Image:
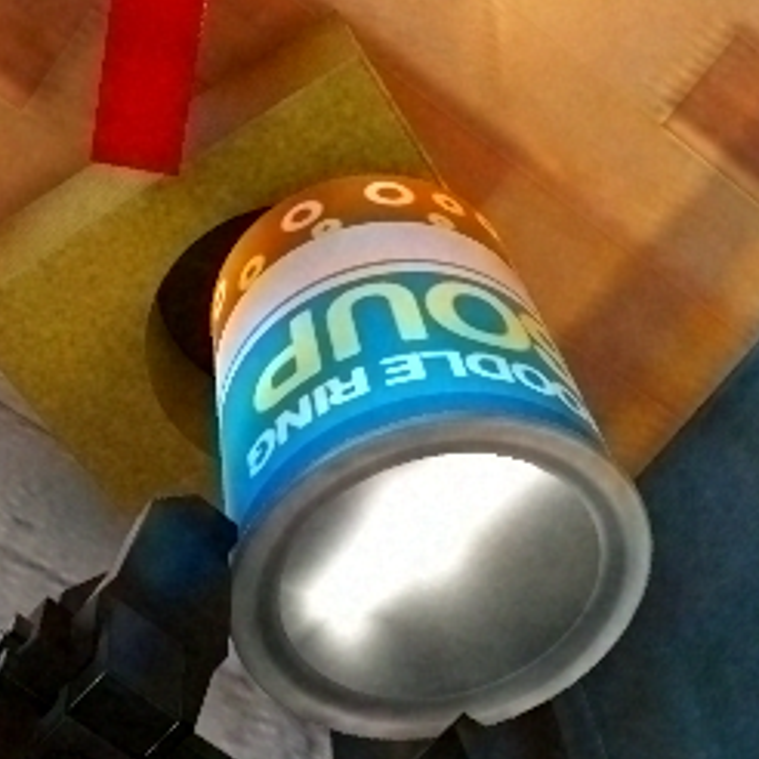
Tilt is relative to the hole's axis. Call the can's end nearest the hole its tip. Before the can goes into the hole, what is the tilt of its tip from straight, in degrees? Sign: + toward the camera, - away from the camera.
+9°

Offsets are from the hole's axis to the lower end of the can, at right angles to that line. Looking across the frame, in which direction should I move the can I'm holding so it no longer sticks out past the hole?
To the left.

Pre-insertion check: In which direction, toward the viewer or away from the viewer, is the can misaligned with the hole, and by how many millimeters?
Toward the viewer, 8.3 mm

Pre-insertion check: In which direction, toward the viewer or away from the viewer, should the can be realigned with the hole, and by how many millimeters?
Away from the viewer, 8.3 mm
